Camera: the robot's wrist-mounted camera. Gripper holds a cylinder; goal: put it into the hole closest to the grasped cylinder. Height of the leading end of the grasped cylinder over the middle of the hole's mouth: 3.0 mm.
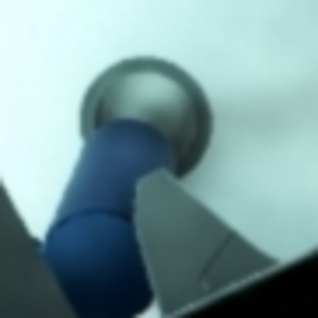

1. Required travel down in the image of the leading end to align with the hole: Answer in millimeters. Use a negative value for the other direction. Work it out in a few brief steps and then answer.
Leading end at (127, 165), hole at (145, 123)
Gap along the axis ≈ 3.0 mm
Pushed straight in, it lands at (130, 160)
Its miss has a component of 38.5 px down in the image
Scale that way ≈ 5.82 px/mm
Offset = 38.5 / 5.82 = 6.6 mm
So: -6.6
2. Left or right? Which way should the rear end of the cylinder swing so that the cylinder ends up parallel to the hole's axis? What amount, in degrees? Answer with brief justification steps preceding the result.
Leading end at (127, 165)
30 mm back along its center line: (112, 222)
If it were straight, that would be at (98, 216)
The difference has a component of 13.5 px right
At about 6.96 px/mm, that's 13.5 / 6.96 = 1.9 mm
Its rear end leans asin(1.9 / 30) = 4° that way, so its leading end points left
So: 4° left
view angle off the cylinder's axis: 16°
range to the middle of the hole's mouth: 20.6 cm
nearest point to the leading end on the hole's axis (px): (142, 126)
